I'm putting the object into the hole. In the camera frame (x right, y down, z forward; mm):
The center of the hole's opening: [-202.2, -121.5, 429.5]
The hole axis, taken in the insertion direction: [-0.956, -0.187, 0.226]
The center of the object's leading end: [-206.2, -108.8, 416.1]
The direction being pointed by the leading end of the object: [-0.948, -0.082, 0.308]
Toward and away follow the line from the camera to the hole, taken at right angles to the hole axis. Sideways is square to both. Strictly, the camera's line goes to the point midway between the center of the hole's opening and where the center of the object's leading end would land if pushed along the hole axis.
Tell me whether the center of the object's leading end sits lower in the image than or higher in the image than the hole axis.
Lower

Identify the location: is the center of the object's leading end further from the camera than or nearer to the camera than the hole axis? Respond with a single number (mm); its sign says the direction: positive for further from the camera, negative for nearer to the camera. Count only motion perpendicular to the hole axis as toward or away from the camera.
-15.8

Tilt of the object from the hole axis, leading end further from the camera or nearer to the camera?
Further

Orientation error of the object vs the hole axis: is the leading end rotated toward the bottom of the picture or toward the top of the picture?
Down
